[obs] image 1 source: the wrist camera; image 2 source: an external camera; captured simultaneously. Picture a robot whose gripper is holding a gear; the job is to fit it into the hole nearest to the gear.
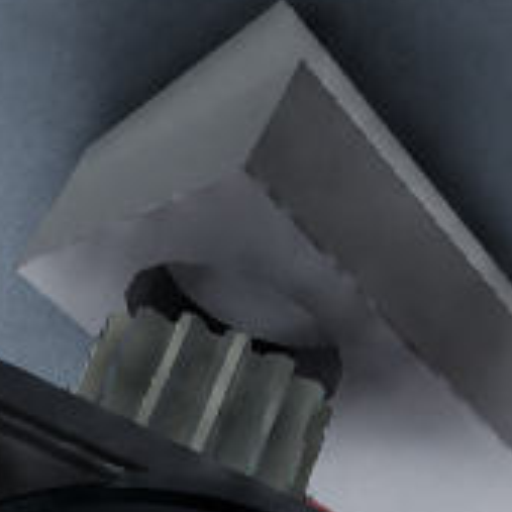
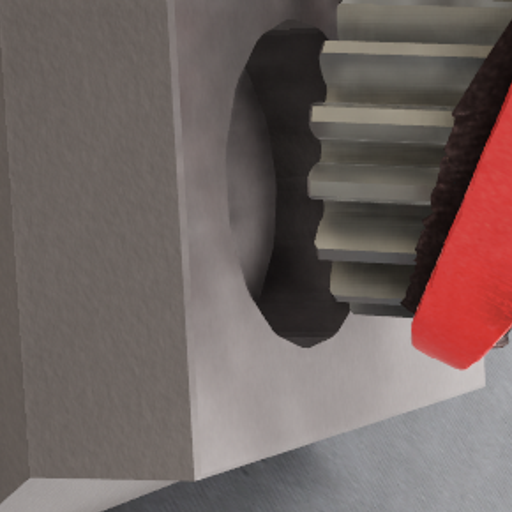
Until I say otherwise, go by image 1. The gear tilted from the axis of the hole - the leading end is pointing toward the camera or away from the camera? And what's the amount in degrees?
toward, 7 deg

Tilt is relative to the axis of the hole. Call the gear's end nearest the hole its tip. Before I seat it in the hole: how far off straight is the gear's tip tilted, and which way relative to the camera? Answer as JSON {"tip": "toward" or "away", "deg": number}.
{"tip": "toward", "deg": 7}

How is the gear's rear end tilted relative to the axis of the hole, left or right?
right

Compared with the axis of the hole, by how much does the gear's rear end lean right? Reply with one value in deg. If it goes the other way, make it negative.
3

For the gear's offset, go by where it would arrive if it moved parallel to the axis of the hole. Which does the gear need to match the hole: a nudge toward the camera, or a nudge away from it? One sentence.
It needs a nudge away from the camera.

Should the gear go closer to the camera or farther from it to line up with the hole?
Farther
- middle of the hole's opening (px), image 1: [230, 341]
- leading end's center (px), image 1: [215, 371]
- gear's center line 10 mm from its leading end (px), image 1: [194, 422]
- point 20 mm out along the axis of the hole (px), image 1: [186, 431]
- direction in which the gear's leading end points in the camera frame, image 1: [0.38, -0.85, 0.35]
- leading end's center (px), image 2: [362, 150]
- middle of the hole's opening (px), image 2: [305, 184]
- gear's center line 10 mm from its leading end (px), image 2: [436, 153]
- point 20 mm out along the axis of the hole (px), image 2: [445, 179]
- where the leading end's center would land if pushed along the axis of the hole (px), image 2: [294, 152]
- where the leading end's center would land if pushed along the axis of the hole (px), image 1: [236, 328]

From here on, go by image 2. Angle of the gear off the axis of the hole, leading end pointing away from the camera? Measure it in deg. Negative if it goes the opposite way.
-7
